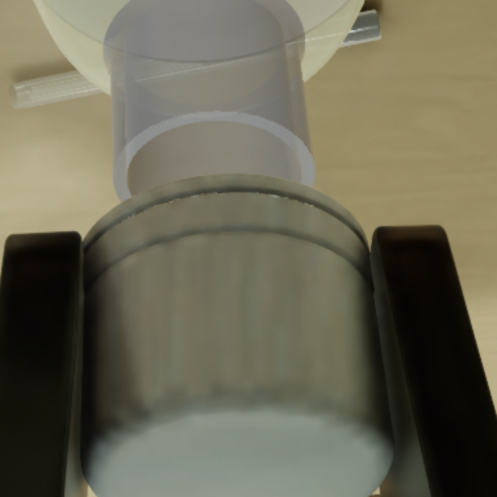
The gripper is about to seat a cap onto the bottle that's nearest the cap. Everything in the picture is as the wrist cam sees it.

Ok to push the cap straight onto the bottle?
No. Move the cap 6 mm further from the camera. Then guide it straight on.
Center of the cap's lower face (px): (221, 263)
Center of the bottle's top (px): (215, 180)
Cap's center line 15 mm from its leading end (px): (228, 390)
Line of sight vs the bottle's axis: 51 degrees
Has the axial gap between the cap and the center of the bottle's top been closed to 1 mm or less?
No
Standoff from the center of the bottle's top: 16 mm
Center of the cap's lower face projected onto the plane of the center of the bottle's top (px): (215, 147)
